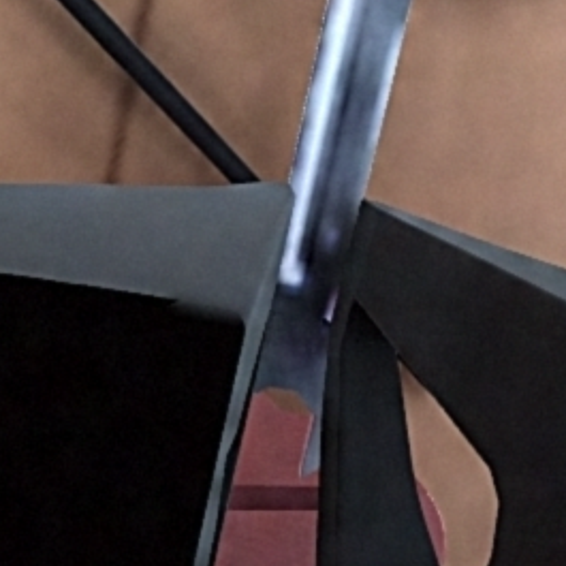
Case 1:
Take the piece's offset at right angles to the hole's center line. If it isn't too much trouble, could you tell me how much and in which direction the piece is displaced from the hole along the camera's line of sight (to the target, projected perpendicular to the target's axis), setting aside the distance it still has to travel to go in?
3 mm toward the camera
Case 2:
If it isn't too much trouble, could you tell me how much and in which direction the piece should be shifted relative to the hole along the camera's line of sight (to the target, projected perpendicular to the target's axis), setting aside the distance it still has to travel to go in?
3 mm away from the camera
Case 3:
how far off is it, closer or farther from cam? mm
closer, 3 mm
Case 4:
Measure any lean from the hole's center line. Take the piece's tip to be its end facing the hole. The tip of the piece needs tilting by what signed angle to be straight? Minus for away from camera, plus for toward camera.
+5.5°
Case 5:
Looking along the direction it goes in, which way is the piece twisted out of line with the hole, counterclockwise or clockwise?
It's twisted 12.8° clockwise out of line.
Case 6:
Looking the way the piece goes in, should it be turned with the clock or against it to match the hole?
Against it
